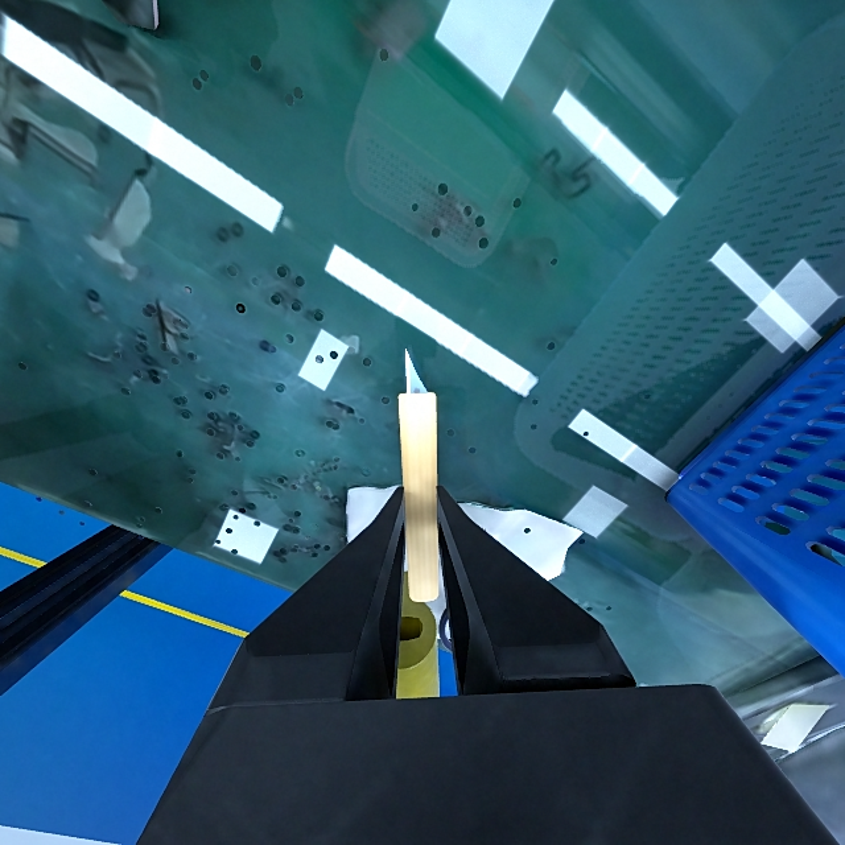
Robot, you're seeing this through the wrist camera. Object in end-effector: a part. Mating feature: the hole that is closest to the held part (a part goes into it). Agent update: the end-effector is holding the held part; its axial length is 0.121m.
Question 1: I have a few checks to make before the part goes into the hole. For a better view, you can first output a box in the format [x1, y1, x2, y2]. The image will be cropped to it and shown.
[340, 500, 530, 690]
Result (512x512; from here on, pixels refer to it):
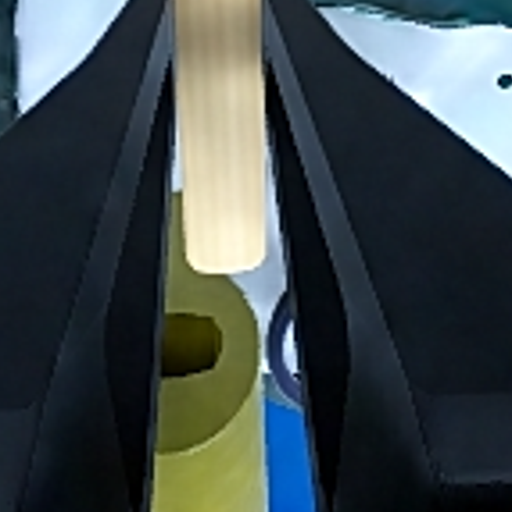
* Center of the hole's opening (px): [172, 344]
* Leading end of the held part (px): [226, 260]
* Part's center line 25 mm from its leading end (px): [222, 148]
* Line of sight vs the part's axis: 41°
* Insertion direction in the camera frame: [0.05, 0.95, 0.32]
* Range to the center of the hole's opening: 17.6 cm
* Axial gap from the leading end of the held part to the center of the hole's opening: 26.1 mm
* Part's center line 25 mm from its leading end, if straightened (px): [219, 157]
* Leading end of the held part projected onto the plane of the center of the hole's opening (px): [232, 354]
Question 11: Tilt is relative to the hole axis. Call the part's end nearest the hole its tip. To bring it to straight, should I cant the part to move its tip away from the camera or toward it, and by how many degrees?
Tip away from the camera, 5°
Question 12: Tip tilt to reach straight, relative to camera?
5° away from the camera.
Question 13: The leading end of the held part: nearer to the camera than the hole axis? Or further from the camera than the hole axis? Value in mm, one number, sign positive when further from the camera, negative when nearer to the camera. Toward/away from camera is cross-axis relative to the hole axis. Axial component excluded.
-3.6
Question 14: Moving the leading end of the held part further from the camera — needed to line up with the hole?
Yes
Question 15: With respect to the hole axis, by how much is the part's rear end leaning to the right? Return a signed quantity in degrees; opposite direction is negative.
2
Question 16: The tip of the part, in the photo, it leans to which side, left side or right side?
left
